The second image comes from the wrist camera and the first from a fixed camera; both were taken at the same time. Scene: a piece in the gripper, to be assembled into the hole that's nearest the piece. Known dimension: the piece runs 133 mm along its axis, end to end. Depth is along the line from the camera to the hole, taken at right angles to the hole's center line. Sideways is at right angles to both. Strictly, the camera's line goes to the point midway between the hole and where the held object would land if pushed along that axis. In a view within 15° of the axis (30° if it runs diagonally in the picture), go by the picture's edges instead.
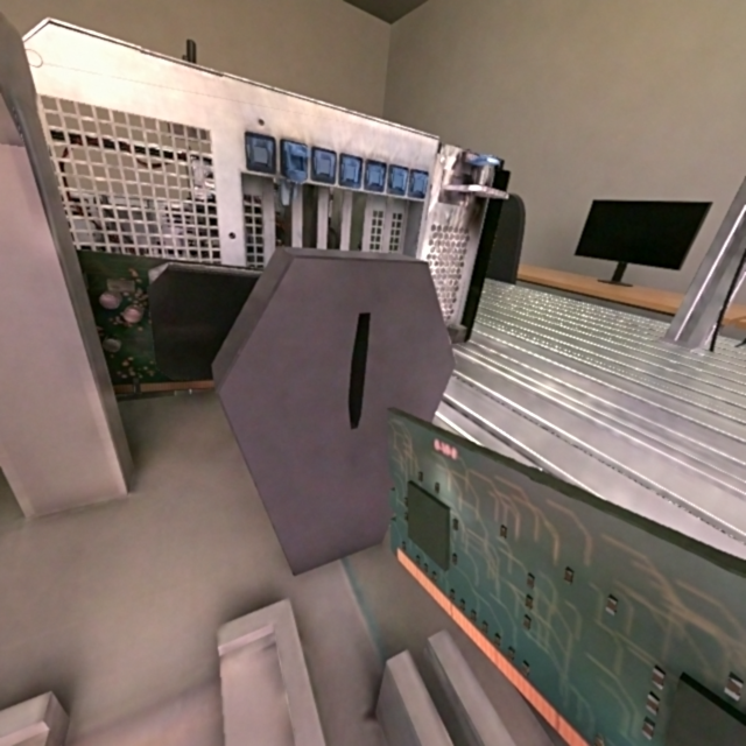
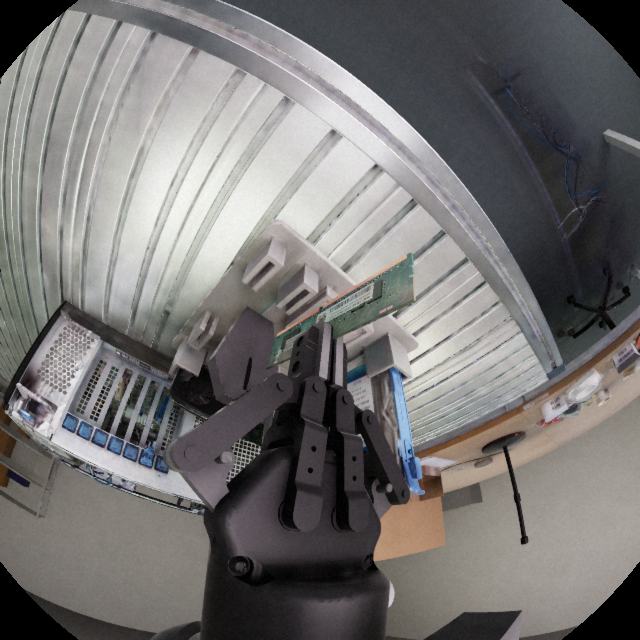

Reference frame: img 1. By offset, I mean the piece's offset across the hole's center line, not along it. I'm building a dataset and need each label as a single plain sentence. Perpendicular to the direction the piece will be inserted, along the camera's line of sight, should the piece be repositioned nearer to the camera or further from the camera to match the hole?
It should be repositioned nearer to the camera.
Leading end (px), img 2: x=271, y=351
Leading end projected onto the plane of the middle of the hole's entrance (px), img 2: x=253, y=364
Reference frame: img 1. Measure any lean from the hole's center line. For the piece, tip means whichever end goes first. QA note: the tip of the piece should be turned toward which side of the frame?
Right
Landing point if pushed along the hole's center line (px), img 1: x=342, y=413
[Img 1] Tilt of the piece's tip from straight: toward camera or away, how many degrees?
Away, 9°
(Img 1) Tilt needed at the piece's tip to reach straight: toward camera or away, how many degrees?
Toward, 9°
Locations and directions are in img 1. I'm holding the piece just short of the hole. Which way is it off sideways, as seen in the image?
Left.
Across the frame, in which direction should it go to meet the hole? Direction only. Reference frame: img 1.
right
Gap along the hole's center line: 26 mm
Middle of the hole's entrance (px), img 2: x=248, y=373
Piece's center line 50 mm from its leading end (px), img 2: x=307, y=332
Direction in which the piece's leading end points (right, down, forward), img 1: [-0.53, -0.17, 0.83]
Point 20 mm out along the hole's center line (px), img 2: x=261, y=363
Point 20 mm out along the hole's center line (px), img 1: x=398, y=418
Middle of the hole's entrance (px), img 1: x=357, y=375
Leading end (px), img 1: x=391, y=482
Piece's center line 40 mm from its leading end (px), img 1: x=638, y=672
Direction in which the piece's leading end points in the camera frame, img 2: [-0.61, 0.34, 0.71]
